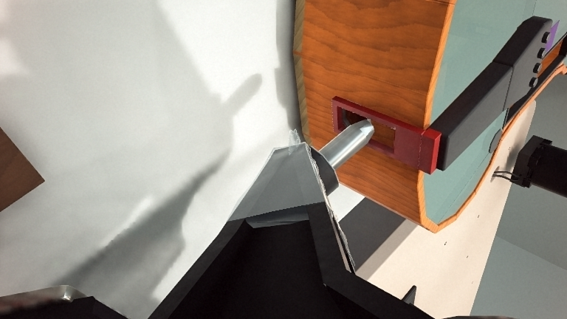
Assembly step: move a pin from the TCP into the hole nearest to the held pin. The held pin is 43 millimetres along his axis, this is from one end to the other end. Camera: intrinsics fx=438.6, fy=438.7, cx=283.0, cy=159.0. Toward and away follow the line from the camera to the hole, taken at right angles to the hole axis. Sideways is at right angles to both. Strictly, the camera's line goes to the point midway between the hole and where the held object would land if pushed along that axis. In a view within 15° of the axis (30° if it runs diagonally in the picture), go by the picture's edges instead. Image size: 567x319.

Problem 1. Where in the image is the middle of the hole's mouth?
(365, 129)

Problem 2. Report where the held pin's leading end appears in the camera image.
(369, 125)

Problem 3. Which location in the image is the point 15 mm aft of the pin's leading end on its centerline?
(336, 152)

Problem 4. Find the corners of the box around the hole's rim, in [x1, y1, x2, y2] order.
[338, 107, 393, 152]

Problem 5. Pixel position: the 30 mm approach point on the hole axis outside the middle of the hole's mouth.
(312, 174)

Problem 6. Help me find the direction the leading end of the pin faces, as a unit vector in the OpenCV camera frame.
[0.76, -0.62, 0.19]

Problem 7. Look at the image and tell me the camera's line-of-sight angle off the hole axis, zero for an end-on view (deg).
51

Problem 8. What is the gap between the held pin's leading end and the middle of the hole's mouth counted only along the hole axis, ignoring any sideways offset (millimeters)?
8.5

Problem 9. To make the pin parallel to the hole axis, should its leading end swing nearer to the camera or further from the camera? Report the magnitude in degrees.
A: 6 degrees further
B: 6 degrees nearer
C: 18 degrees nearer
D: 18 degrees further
D

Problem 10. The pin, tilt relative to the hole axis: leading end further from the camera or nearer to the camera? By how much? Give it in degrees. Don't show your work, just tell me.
18 degrees nearer

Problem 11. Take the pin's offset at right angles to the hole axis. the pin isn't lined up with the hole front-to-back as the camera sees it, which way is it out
forward, toward the camera
